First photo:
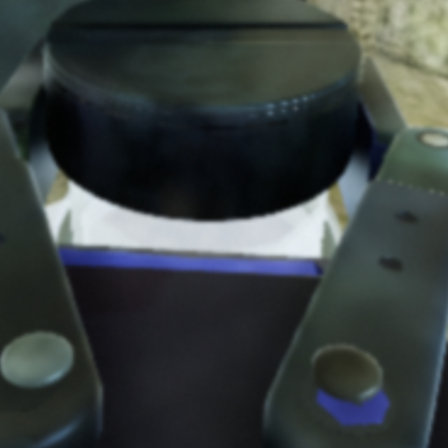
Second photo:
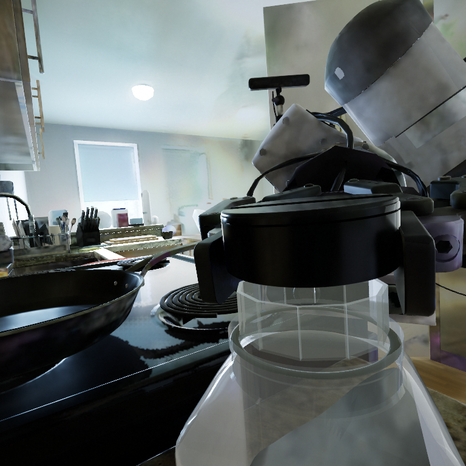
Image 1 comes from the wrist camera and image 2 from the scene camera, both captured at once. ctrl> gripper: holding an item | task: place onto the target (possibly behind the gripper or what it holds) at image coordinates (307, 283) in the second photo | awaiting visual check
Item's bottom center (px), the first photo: (200, 130)
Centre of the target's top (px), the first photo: (201, 167)
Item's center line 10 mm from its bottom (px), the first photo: (202, 81)
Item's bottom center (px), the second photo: (307, 259)
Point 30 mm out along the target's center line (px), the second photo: (302, 195)
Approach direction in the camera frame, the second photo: [0.07, 0.99, 0.08]
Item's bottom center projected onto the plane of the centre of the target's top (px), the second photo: (308, 283)
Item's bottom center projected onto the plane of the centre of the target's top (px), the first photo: (198, 166)

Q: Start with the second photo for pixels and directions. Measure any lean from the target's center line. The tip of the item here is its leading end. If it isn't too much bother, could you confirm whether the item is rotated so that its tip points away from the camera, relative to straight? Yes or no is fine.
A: Yes

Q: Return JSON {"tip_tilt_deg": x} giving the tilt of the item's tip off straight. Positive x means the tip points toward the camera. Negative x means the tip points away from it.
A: {"tip_tilt_deg": -5}

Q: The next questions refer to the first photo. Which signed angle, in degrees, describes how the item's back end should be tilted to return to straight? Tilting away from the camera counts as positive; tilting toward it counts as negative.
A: -5°
